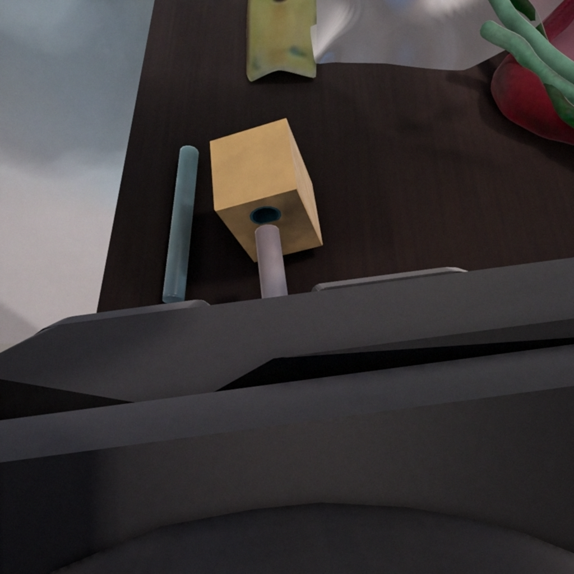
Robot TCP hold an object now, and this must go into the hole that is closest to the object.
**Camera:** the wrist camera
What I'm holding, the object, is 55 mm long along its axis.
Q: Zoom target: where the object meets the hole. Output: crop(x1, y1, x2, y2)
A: crop(170, 160, 350, 340)
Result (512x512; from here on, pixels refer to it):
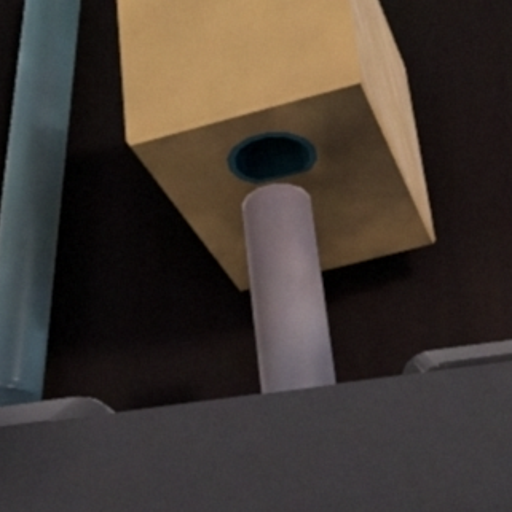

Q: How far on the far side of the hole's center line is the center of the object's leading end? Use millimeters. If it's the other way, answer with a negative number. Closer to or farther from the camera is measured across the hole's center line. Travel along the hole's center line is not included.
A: -1.6

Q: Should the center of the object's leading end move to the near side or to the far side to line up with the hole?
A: Far side
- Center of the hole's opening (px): (272, 159)
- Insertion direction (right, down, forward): [-0.12, -0.89, 0.44]
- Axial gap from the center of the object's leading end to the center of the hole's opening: 7.2 mm
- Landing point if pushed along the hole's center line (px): (270, 151)
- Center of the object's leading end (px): (276, 204)
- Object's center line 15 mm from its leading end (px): (290, 320)
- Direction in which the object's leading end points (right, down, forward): [-0.12, -0.87, 0.48]
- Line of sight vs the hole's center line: 56 degrees

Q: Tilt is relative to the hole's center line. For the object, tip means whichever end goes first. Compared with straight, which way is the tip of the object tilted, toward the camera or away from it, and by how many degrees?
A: Away from the camera, 3°

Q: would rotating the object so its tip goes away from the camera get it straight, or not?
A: no
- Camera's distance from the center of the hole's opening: 16.0 cm
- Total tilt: 3 degrees
